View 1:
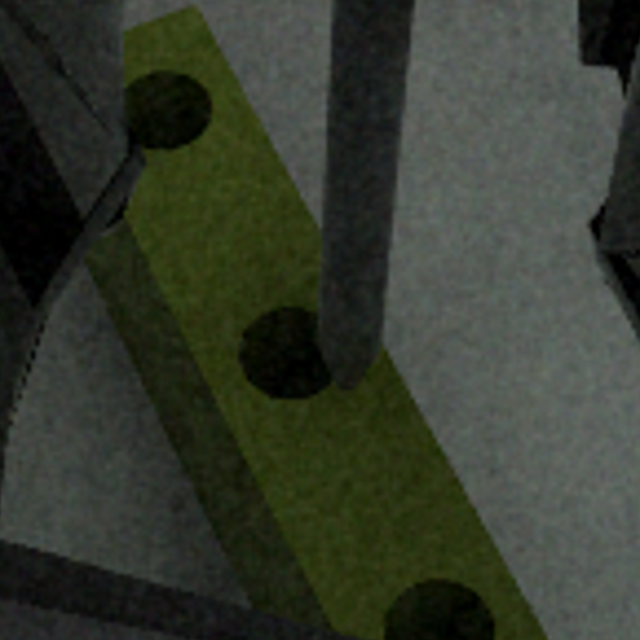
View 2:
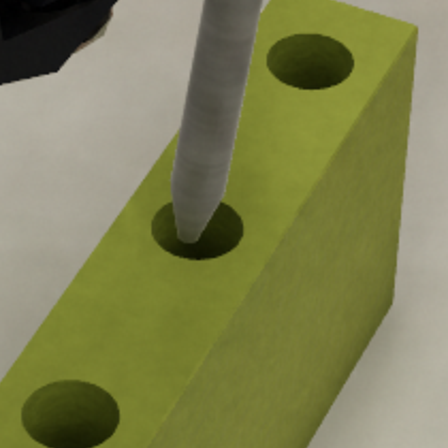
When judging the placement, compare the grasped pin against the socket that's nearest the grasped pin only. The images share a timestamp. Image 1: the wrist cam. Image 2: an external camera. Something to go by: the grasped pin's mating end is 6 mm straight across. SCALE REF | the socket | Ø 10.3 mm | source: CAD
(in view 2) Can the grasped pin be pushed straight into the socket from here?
Not yet. Tilt the grasped pin's top 7 degrees left and 6 degrees toward the camera, pivoting on its lower end. Move the grasped pin 0.8 cm away from the camera. Then slide it straight in.
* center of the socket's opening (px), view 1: (290, 353)
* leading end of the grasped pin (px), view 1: (346, 384)
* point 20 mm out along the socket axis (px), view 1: (292, 254)
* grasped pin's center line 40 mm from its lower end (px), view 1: (367, 91)
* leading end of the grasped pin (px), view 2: (187, 239)
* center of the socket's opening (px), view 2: (197, 228)
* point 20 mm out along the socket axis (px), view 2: (202, 91)
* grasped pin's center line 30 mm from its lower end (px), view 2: (231, 9)
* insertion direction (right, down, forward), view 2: [-0.02, 0.75, 0.66]
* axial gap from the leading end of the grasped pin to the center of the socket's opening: 0.6 cm
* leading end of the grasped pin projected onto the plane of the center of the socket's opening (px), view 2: (186, 277)
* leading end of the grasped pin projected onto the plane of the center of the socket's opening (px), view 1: (344, 408)

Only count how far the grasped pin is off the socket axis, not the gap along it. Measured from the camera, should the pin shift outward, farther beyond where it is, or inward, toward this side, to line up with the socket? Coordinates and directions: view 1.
Outward

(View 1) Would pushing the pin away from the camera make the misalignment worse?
No
